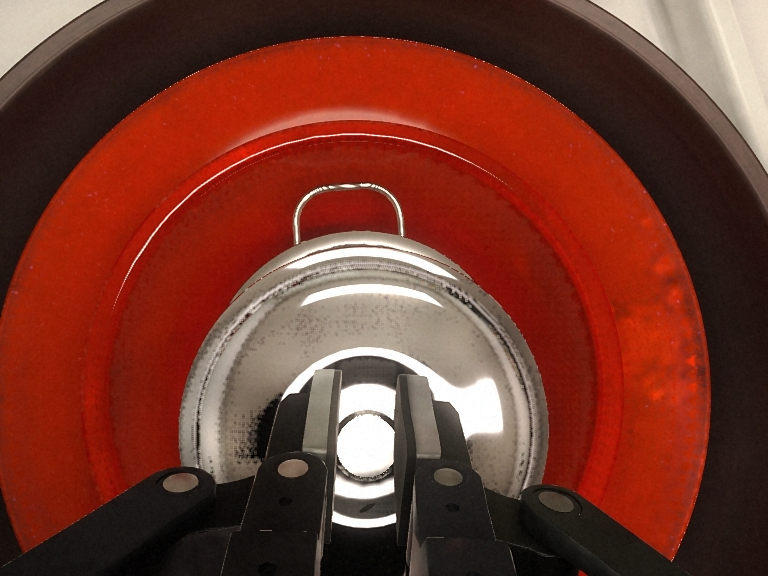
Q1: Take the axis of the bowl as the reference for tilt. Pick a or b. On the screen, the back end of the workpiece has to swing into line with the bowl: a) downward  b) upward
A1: b

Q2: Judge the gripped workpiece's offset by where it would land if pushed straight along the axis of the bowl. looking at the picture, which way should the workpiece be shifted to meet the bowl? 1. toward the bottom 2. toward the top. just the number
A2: 2

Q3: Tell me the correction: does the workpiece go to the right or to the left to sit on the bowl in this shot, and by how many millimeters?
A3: To the left, 2 millimeters
